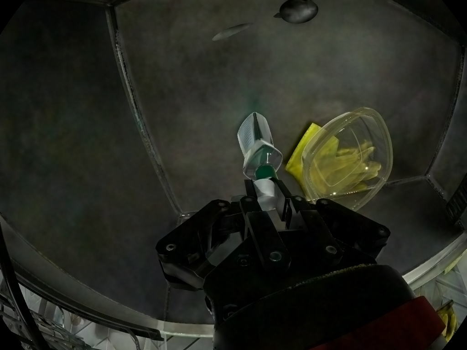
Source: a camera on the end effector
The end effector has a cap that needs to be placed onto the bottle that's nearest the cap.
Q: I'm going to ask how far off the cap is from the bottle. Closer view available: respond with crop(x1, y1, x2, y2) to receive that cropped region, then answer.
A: crop(220, 150, 320, 250)
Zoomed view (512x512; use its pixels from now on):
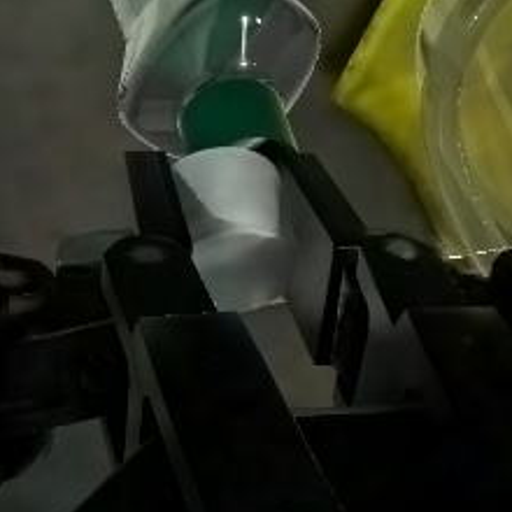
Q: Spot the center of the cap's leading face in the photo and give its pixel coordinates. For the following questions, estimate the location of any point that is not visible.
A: [216, 192]
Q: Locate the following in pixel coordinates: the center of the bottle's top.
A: [247, 177]
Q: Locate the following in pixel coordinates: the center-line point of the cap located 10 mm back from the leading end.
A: [225, 236]
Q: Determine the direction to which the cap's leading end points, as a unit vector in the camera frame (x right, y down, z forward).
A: [-0.04, -0.69, 0.72]
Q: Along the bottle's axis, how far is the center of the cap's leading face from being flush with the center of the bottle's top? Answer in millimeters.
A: 4.4 mm
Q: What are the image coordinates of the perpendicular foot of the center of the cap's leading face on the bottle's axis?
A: [252, 193]
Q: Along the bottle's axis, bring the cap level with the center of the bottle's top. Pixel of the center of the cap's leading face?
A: [213, 175]
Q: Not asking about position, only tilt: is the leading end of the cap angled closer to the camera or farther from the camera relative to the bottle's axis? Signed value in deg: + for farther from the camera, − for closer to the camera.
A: -4
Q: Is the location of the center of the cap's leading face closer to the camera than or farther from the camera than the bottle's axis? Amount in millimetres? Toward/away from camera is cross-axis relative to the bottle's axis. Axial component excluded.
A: 2.4 mm closer
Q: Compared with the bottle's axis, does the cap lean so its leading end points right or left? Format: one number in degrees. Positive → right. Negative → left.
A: 2
